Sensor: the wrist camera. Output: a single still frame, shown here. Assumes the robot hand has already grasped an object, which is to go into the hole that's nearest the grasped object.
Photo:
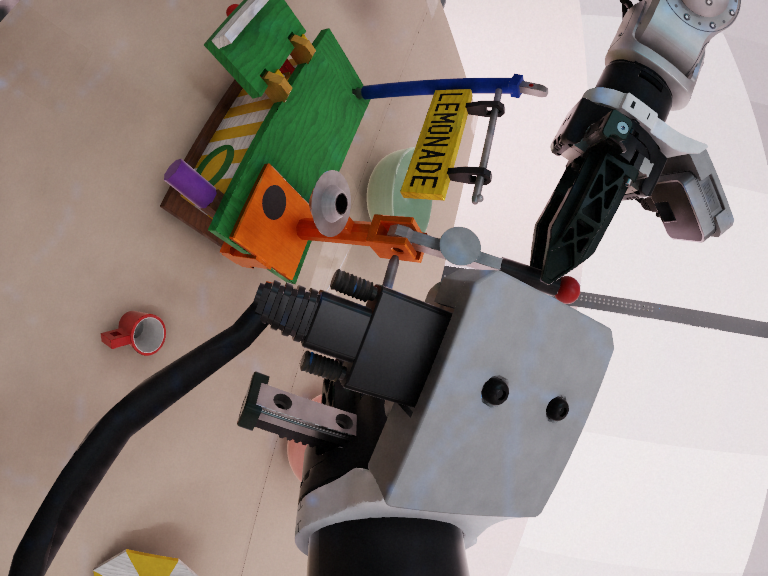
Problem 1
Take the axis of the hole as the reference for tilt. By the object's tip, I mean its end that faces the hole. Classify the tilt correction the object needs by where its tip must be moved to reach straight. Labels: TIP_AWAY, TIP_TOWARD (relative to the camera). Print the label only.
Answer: TIP_TOWARD
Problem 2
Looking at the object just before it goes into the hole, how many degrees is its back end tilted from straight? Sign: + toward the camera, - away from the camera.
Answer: +8°
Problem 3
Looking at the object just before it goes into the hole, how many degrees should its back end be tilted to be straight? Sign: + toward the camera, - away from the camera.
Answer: -8°
